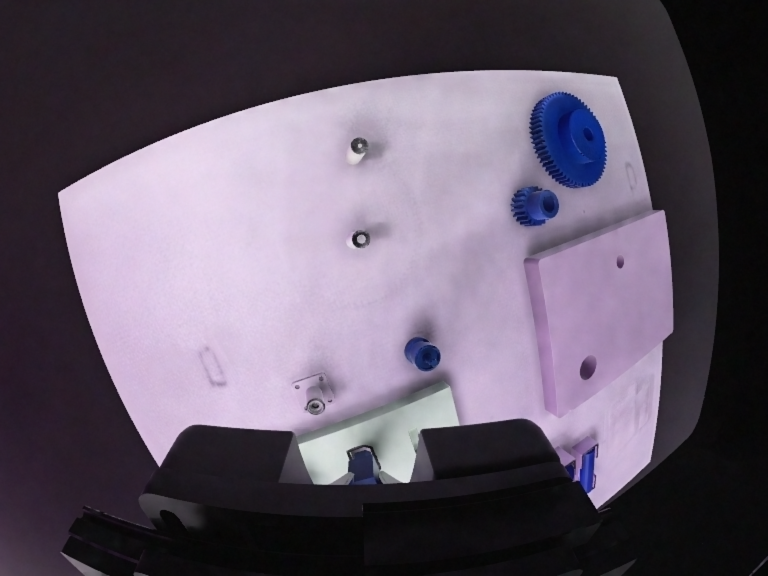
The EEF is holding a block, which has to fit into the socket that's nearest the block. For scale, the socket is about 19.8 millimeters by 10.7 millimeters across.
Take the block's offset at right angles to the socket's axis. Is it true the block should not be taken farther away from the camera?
No

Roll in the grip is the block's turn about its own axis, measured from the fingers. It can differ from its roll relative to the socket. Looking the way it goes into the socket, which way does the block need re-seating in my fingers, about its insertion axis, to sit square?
Clockwise

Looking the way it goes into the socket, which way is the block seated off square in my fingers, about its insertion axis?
Counterclockwise

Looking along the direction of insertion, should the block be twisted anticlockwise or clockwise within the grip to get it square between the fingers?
clockwise

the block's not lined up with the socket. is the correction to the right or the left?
to the left

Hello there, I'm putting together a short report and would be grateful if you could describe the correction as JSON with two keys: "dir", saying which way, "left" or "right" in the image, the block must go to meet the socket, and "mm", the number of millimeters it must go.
{"dir": "left", "mm": 1.1}

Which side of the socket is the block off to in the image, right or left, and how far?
Right, 1.1 mm

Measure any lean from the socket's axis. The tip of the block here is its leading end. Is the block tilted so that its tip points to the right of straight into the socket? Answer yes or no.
yes

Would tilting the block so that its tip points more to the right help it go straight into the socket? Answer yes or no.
no

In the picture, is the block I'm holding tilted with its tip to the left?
No
